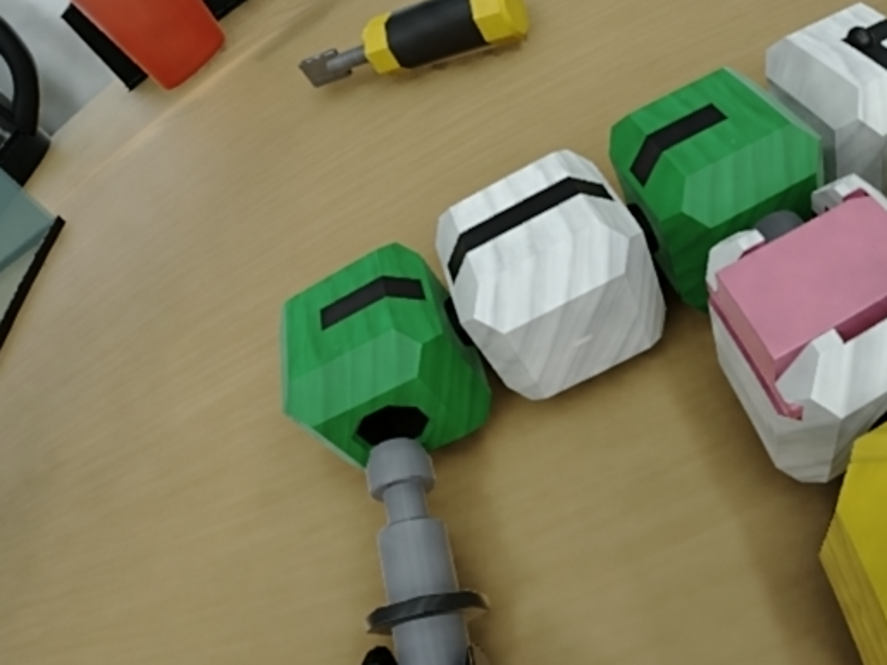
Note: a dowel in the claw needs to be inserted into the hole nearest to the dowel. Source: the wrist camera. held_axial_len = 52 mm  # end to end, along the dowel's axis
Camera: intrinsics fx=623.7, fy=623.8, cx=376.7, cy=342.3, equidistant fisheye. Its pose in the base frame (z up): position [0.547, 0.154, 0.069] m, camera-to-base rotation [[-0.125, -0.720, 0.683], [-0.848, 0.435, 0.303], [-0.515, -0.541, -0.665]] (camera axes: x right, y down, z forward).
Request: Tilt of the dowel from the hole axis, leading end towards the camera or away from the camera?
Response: Towards
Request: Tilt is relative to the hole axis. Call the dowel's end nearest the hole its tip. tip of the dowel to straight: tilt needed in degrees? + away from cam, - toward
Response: +7°
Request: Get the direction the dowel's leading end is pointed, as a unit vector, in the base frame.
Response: [0.99, -0.05, 0.14]
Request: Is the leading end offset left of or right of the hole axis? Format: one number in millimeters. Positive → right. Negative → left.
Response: -0.1
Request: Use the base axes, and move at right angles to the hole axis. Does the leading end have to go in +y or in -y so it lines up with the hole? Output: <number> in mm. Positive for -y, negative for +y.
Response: 0.2
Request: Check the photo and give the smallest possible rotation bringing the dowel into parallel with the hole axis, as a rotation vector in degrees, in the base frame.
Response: [0, 6, 3]
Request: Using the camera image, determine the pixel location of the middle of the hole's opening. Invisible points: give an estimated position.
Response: (392,429)
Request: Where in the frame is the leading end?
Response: (395,448)
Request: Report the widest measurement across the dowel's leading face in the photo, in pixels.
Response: 57
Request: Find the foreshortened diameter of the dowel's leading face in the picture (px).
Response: 24
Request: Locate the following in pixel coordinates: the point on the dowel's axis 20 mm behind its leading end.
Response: (419,574)
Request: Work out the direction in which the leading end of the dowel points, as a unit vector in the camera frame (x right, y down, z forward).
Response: [-0.15, -0.81, 0.57]
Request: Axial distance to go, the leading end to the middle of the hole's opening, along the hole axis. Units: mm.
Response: 3.4 mm
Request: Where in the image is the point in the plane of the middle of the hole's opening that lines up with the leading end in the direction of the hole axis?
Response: (392,430)
